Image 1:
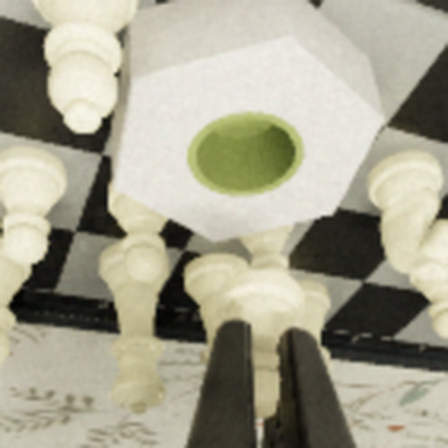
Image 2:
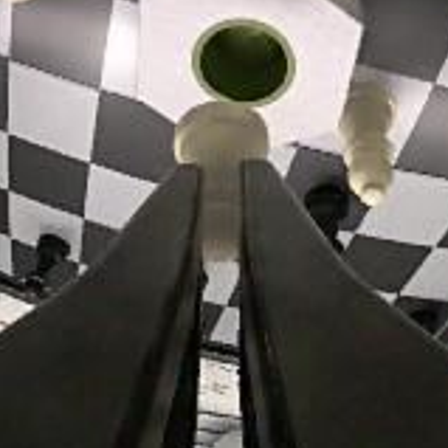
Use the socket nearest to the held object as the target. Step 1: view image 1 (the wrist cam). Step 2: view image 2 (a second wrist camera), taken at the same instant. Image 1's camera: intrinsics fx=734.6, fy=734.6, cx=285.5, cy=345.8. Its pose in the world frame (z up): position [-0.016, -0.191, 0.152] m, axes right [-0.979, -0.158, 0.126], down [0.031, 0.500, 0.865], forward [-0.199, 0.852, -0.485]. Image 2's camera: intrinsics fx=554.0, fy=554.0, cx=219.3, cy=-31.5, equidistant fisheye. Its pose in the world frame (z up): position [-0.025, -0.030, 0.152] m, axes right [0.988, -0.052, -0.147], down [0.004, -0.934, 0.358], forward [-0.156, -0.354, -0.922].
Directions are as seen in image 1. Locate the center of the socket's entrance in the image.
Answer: (246, 156)
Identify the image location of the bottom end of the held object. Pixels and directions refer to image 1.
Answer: (260, 297)
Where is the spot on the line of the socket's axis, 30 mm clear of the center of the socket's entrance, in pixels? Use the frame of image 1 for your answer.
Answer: (263, 288)
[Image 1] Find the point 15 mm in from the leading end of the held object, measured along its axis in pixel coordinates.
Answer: (260, 367)
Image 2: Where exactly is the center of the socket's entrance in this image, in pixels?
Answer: (243, 65)
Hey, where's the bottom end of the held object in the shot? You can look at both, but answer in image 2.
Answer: (221, 134)
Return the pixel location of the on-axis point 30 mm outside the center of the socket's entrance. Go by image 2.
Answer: (222, 157)
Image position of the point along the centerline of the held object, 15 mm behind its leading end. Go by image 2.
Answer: (221, 206)
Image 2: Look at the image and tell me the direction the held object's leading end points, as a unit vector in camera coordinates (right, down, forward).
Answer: [0.01, -0.46, 0.89]
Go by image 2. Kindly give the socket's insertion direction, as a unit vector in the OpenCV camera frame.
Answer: [0.15, -0.36, 0.92]
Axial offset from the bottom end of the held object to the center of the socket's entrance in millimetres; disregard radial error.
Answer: 29.0 mm
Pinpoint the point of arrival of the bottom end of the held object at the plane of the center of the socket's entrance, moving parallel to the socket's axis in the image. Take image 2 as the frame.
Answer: (241, 47)
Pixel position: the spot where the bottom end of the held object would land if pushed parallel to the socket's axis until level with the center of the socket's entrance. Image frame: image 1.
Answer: (244, 172)
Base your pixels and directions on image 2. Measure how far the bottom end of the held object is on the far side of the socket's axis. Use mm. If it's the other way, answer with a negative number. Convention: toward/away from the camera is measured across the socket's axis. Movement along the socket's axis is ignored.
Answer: -4.1
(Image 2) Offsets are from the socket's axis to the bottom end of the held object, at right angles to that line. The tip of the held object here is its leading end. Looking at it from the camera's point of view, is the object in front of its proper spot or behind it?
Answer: front
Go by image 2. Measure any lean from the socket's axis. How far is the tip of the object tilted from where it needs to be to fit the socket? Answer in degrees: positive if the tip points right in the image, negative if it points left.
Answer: -9°
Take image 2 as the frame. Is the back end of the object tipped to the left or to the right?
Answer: right
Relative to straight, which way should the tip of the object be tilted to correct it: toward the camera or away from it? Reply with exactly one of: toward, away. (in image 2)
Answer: away
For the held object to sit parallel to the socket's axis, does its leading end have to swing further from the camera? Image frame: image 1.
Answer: no
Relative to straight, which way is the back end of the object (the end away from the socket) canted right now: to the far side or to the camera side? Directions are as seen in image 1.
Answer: Camera side
